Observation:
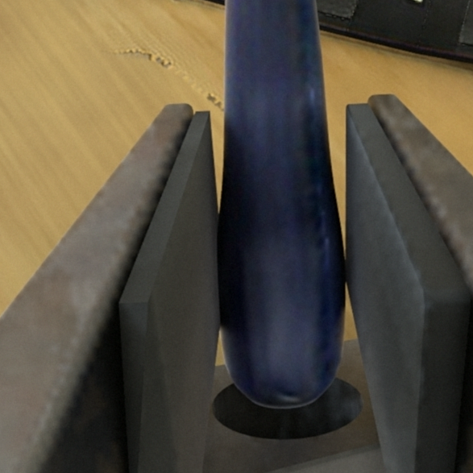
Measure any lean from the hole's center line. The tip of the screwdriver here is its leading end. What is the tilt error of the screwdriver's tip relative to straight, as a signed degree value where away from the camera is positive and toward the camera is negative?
-4°
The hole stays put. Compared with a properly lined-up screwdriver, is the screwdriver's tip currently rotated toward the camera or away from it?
The tip is rotated 4° toward the camera.
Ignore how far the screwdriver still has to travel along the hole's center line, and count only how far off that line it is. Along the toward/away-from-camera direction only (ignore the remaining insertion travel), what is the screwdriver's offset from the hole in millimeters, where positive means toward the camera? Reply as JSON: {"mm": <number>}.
{"mm": 2}
